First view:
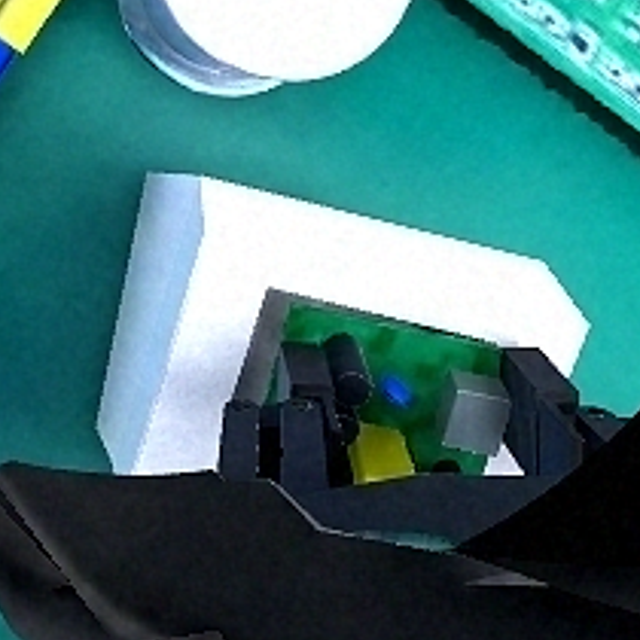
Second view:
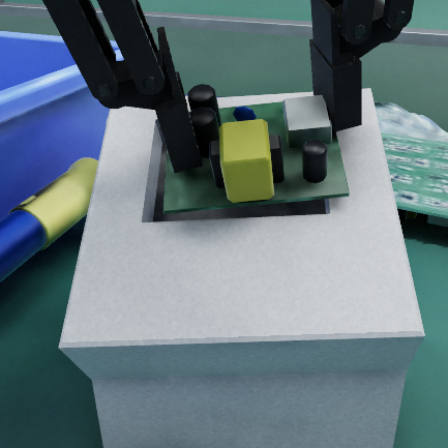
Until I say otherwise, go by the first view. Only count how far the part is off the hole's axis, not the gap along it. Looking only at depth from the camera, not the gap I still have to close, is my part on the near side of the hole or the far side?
It's on the far side.

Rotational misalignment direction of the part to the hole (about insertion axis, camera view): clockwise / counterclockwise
counterclockwise

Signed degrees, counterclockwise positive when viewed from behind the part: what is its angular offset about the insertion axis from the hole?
+3

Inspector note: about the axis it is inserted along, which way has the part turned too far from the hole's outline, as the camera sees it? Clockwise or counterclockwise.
counterclockwise

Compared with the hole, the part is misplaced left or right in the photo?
Right

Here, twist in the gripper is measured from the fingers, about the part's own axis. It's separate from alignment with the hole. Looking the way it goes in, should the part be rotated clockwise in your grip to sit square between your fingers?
No
